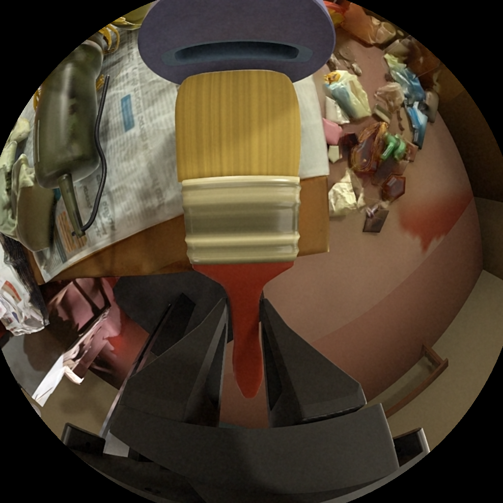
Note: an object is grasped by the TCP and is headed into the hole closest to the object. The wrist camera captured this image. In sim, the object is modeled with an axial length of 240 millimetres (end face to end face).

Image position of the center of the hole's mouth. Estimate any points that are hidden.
(236, 50)

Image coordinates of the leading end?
(236, 70)

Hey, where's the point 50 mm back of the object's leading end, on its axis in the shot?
(236, 156)

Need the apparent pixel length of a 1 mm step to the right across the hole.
2.1

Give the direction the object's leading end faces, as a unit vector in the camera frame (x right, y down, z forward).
[-0.02, -0.95, -0.32]

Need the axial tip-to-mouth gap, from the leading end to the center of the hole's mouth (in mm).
8.3 mm

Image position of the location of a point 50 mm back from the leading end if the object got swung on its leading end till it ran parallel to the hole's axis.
(235, 156)

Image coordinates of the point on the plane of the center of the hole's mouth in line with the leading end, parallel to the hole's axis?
(236, 60)

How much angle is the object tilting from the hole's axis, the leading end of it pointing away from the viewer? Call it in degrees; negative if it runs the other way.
-1.0

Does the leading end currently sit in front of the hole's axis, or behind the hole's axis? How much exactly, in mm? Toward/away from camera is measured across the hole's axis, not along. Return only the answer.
Behind, 8.9 mm

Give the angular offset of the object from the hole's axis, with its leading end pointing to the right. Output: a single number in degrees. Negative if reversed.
-0.4

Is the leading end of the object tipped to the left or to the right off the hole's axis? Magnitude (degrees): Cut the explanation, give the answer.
Left, 0.4 deg
